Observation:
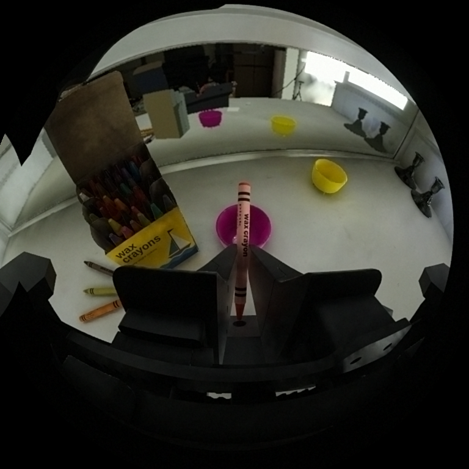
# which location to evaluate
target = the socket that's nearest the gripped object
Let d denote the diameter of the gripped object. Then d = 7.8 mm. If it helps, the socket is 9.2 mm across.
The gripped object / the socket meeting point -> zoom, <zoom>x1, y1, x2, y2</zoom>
<zoom>180, 260, 280, 360</zoom>
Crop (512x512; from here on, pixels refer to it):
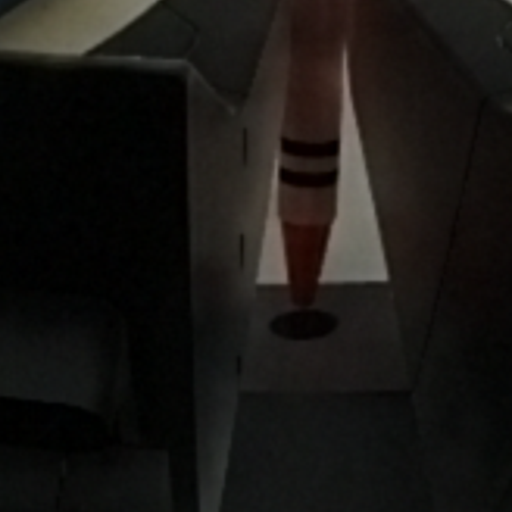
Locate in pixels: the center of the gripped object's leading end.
(302, 303)
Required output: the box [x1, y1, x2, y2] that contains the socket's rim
[268, 309, 339, 340]
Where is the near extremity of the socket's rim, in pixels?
(305, 340)
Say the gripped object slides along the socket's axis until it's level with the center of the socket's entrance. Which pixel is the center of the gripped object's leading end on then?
(302, 312)
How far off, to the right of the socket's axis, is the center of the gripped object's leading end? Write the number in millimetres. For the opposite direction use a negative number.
-0.1
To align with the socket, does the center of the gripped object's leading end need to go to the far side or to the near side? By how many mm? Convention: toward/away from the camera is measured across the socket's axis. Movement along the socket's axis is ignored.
near side, 3.8 mm
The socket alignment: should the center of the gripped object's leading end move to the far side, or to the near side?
near side
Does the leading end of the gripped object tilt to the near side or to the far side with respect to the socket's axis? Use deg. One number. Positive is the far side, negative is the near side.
1
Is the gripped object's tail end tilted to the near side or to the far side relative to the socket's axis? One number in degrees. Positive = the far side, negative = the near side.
-1
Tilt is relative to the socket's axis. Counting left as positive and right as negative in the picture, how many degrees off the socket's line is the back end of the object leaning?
-5°
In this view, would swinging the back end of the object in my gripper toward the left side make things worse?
No
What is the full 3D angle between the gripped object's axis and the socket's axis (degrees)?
5°
